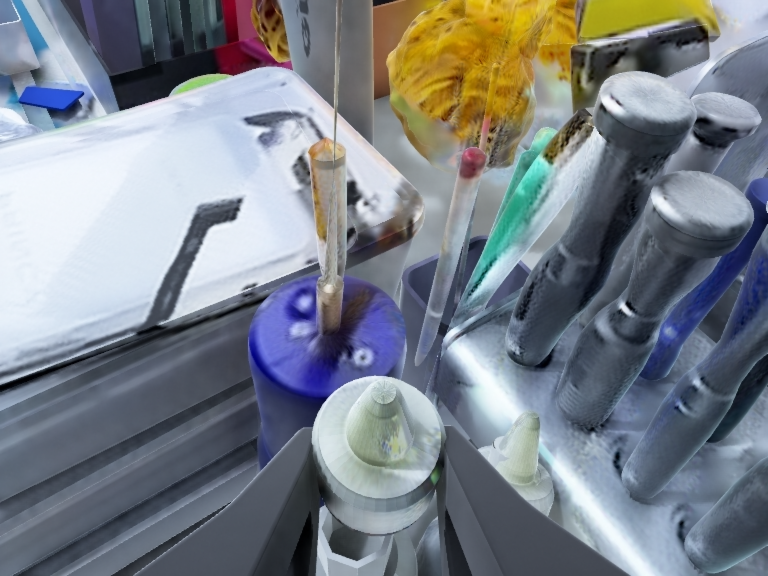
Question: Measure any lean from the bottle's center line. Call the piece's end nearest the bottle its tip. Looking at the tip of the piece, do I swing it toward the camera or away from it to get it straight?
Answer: Toward
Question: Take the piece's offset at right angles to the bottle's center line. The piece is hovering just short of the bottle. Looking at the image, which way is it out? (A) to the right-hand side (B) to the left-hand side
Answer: A
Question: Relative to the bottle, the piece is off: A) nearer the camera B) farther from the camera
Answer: A
